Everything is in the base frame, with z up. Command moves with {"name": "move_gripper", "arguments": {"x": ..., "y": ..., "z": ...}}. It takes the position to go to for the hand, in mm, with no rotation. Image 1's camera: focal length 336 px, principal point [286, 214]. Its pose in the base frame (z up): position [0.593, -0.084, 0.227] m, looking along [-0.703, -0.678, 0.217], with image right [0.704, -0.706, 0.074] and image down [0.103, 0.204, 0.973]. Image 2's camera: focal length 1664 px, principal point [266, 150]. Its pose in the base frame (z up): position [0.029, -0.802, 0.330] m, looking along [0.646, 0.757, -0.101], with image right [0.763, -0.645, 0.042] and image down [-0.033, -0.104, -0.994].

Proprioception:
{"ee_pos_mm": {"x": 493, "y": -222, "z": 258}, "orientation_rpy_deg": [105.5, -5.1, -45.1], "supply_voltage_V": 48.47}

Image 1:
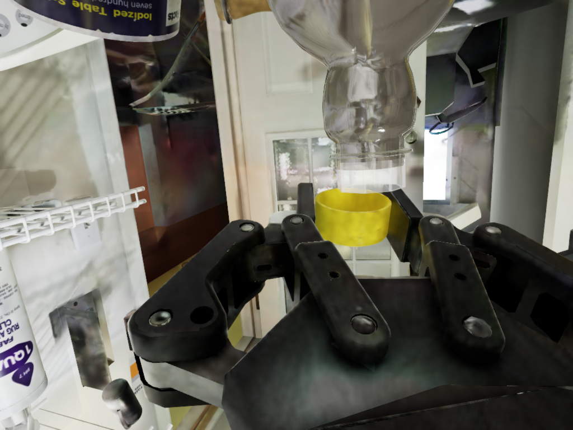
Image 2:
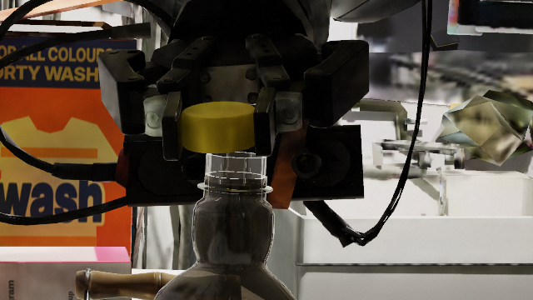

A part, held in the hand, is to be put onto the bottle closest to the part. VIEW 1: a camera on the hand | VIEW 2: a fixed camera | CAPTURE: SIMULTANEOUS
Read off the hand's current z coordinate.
258
